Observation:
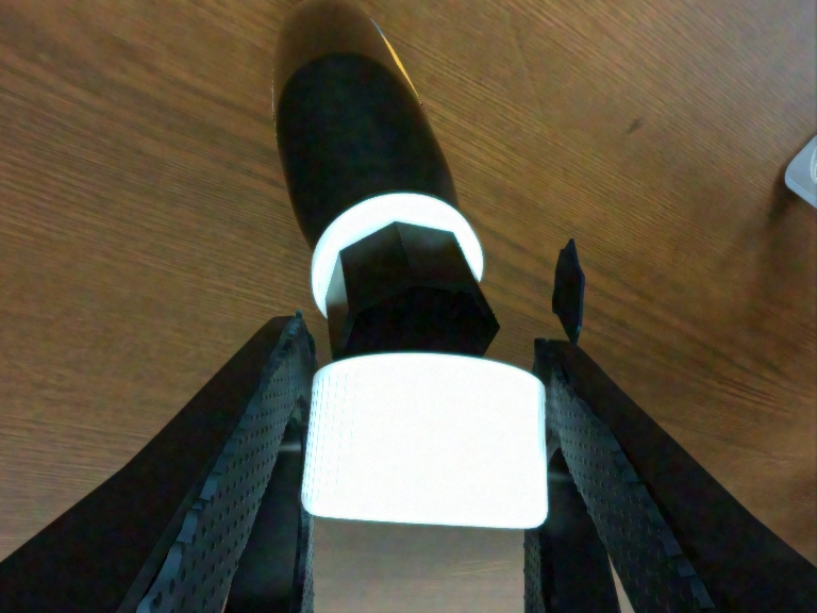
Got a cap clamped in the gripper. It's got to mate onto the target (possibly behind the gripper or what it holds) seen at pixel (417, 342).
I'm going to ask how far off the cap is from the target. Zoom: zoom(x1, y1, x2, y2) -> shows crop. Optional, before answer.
zoom(230, 110, 630, 510)
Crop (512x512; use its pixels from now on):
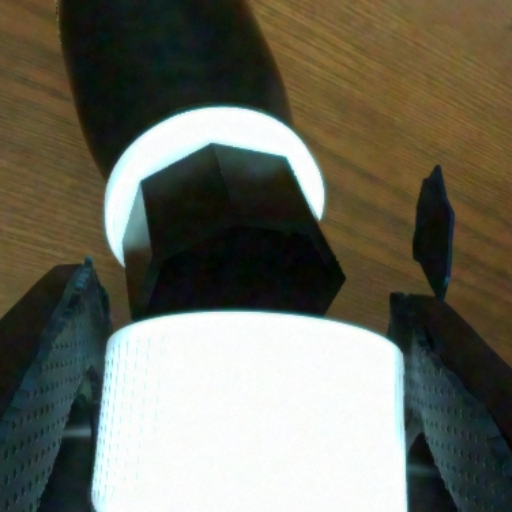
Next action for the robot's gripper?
Tilt the cap's back end 18 degrees right and 22 degrees towards the camera, pivoting on its leading end. Then slide it straight on.
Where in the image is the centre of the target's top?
(239, 298)
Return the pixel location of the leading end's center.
(253, 357)
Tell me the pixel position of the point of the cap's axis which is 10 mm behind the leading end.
(249, 455)
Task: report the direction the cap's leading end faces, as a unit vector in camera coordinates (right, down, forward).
[0.05, -0.92, 0.40]
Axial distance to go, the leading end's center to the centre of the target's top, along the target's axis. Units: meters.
0.0086 m
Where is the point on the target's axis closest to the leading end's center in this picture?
(256, 356)
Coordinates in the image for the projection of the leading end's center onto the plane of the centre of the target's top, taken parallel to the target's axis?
(236, 298)
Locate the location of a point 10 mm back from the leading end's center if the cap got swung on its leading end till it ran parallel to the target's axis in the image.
(276, 439)
